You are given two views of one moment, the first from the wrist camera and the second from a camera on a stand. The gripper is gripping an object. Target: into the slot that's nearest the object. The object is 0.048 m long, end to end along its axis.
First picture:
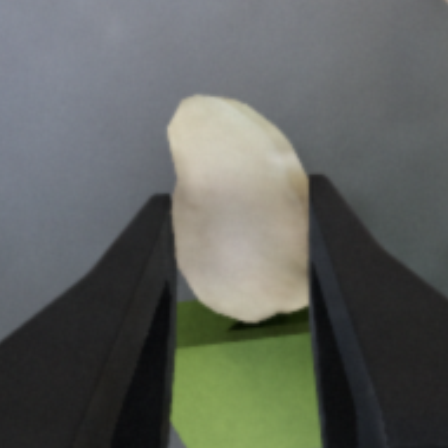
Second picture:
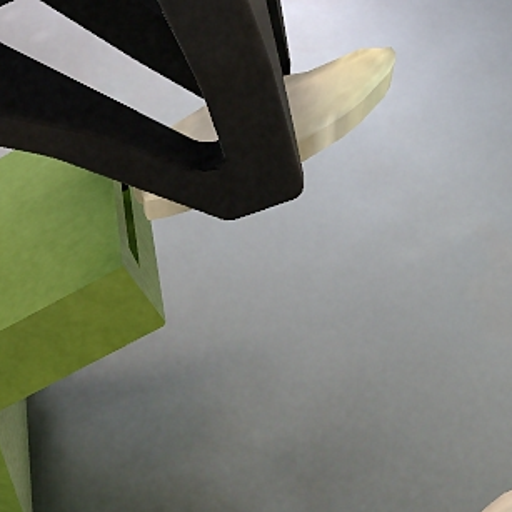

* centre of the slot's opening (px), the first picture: [293, 317]
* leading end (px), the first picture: [259, 319]
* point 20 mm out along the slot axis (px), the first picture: [258, 235]
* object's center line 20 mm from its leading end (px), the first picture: [243, 237]
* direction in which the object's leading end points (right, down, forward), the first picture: [0.10, 0.70, 0.70]
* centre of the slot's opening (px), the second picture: [129, 215]
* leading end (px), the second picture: [132, 184]
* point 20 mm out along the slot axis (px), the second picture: [235, 158]
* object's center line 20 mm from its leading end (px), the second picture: [237, 138]
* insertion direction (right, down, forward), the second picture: [-0.87, 0.44, 0.22]
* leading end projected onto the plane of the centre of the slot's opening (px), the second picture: [122, 190]
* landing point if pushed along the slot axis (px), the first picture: [263, 327]
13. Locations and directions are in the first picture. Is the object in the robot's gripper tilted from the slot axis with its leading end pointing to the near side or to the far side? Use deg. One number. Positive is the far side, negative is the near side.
6
